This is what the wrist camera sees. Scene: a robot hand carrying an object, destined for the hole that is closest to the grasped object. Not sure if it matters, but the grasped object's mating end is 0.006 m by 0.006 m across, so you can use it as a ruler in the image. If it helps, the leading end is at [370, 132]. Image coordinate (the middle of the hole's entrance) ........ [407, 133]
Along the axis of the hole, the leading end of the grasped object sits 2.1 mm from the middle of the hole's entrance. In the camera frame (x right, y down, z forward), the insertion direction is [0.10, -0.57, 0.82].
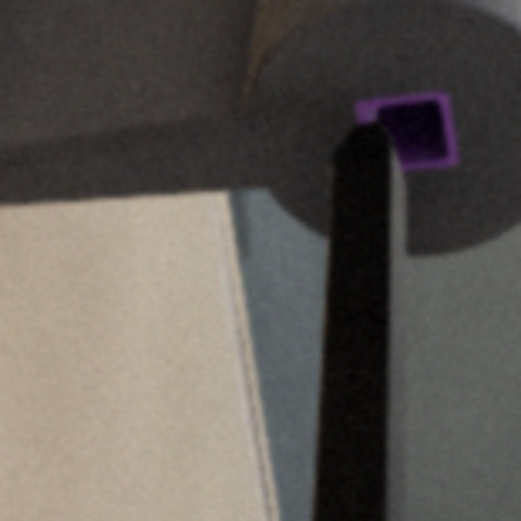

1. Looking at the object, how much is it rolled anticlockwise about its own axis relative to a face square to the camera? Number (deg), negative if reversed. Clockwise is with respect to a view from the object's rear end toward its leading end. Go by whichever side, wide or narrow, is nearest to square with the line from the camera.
16.4
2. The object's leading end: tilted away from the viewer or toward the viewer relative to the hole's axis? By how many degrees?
1.5° toward
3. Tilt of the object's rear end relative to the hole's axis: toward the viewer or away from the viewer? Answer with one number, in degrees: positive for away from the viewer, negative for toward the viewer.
1.5
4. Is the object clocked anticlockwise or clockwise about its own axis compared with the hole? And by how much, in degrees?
5.7° anticlockwise
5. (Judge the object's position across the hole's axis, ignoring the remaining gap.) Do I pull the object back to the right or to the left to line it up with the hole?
right
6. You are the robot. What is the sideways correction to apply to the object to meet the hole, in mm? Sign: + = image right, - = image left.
+3.7 mm
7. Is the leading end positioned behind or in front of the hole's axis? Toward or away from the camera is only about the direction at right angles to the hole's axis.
In front
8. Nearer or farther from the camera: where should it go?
farther
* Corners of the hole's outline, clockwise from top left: [364, 108], [439, 99], [449, 158], [376, 166]
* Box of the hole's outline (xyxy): [364, 99, 449, 166]
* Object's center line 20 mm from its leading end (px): [366, 266]
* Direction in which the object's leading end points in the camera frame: [0.10, -0.59, 0.80]
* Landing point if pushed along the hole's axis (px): [371, 119]
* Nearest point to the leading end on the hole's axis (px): [407, 146]
